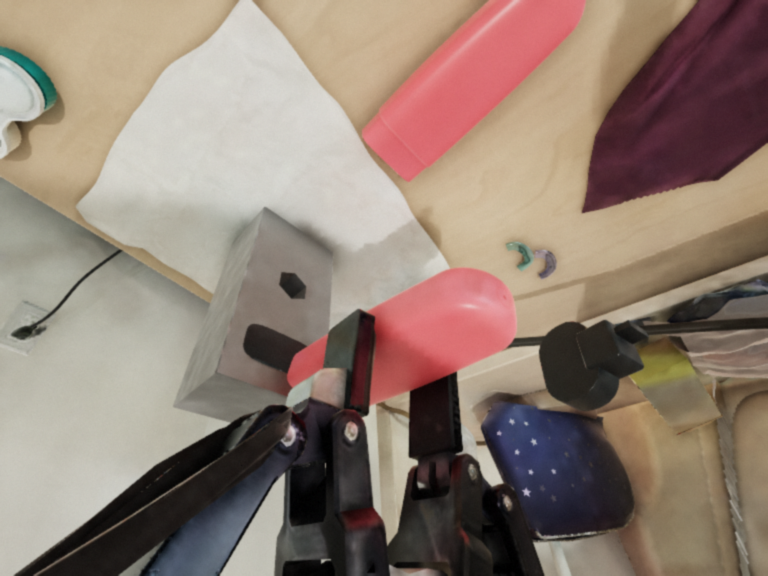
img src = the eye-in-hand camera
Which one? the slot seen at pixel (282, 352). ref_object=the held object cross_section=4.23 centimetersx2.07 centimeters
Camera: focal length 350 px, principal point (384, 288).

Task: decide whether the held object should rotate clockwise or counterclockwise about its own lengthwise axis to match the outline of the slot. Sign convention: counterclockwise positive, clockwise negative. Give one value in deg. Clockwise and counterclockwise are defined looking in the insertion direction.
+7
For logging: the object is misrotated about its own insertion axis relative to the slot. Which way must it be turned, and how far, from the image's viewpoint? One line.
counterclockwise 7 degrees
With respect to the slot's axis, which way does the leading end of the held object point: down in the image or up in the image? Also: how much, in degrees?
1° up
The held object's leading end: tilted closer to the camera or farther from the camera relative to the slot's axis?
farther
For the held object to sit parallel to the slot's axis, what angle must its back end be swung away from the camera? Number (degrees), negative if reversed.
+12
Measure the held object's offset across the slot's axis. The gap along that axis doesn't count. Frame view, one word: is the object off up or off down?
down
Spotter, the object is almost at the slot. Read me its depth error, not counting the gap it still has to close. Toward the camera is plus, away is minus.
-2.7 mm
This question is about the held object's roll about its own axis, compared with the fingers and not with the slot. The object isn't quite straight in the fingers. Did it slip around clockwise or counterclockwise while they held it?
It slipped around clockwise, 4 degrees.
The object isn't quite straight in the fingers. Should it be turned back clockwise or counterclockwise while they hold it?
It should be turned back counterclockwise, 4 degrees.
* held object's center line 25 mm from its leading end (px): (354, 368)
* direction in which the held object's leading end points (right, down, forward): [-0.63, 0.43, 0.64]
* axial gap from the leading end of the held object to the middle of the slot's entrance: 11.7 mm
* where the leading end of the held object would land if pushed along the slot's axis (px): (311, 391)
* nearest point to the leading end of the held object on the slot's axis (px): (296, 342)
